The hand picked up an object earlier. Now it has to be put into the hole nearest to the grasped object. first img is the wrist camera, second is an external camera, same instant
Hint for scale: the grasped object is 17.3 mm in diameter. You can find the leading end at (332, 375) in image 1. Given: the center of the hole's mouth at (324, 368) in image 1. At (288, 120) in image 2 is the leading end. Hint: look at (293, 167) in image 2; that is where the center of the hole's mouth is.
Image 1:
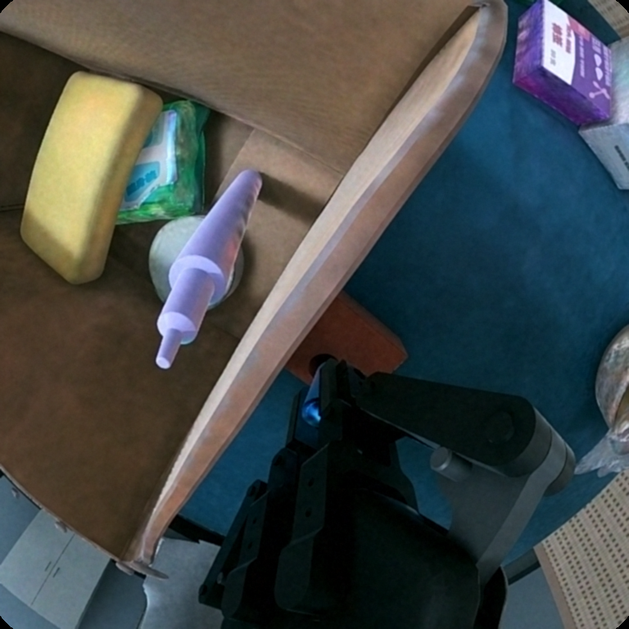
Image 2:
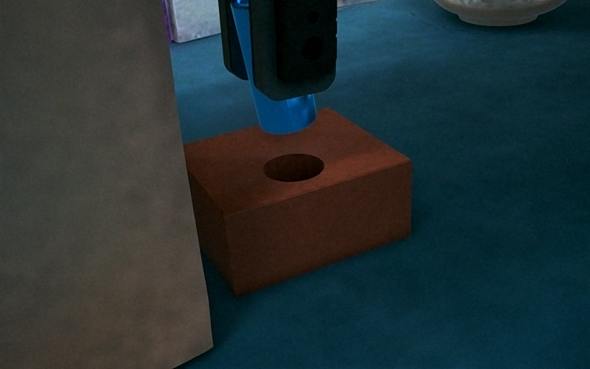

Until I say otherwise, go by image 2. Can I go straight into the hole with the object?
Not yet. Swing the object's rear end 6.8° to the right and 4.1° further from the camera, pivoting on its leading end. Move the object 6 mm nearer to the camera. Then slide it straight in.
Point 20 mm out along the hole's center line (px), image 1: (323, 387)
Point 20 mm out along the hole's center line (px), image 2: (288, 104)
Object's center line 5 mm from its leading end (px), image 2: (285, 105)
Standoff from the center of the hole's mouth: 13 mm
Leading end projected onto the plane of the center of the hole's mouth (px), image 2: (291, 158)
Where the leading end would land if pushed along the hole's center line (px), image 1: (333, 363)
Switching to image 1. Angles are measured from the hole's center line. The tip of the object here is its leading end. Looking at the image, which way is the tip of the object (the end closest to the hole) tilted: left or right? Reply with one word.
right
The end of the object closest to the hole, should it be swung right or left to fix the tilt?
It should be swung left.
